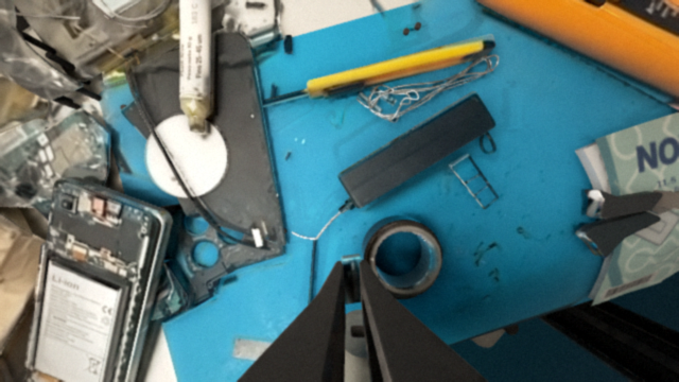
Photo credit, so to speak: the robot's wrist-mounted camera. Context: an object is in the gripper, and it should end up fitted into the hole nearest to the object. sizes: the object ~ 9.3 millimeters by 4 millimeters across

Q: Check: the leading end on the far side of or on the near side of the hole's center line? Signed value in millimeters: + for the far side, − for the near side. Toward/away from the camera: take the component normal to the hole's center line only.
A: 6.5
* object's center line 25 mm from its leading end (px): [351, 263]
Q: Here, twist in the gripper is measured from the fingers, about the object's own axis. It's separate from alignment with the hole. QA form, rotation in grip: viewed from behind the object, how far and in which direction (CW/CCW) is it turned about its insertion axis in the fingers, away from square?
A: 7.4° CCW
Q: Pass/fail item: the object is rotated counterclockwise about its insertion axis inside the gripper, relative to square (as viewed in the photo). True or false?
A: True
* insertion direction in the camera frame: [0.00, 0.92, 0.40]
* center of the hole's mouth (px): [362, 331]
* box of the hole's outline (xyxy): [351, 325, 374, 337]
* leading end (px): [353, 300]
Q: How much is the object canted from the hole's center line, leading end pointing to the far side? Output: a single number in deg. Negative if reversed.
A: 1.4
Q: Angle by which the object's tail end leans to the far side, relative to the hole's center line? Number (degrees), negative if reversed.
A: -1.4
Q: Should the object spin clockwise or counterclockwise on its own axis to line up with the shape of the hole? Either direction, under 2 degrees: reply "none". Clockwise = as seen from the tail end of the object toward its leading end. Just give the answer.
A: clockwise
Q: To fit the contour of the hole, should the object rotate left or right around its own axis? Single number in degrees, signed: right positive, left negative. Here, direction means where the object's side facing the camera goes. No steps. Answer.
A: -7.0
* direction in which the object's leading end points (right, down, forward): [0.06, 0.91, 0.41]
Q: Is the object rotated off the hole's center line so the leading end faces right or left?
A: right
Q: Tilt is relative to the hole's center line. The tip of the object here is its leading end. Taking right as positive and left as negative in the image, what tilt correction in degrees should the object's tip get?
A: -3.6°
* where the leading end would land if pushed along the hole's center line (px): [352, 318]
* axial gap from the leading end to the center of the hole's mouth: 13.3 mm
